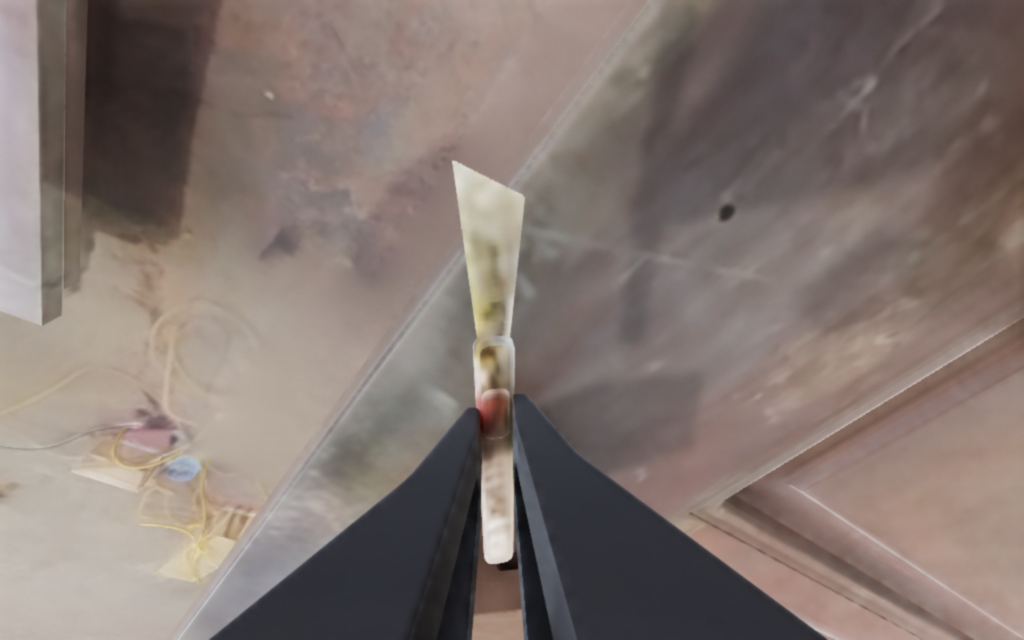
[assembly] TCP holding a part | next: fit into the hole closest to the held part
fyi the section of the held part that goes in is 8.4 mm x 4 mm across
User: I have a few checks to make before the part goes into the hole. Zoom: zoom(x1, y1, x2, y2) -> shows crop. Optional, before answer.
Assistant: zoom(380, 450, 570, 640)
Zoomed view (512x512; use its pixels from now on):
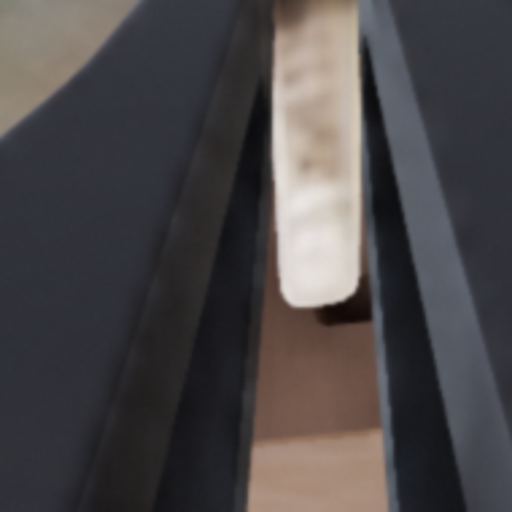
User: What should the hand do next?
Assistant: Swing the part's back end 8° left, pivoting on its leading end. Twist it 7° clockwise, as seen from its back end. Move the part 0.36 cm right and 0.83 cm away from the camera. Then slide it straight in.
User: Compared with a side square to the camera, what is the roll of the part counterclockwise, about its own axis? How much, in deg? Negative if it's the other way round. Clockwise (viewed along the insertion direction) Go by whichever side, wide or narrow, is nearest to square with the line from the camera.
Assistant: +6
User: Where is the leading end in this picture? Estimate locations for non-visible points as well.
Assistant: (319, 291)
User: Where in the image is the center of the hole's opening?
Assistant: (354, 298)
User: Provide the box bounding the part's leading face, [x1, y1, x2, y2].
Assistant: [285, 270, 354, 313]
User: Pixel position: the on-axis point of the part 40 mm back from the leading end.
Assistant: (313, 29)
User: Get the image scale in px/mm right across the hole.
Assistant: 8.2
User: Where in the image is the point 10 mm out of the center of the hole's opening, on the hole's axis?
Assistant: (342, 254)
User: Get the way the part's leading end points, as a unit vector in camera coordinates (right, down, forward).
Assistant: [0.00, 0.88, 0.48]
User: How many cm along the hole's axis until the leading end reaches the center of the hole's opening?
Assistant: 1.93 cm
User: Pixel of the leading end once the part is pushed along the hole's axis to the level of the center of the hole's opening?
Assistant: (344, 379)
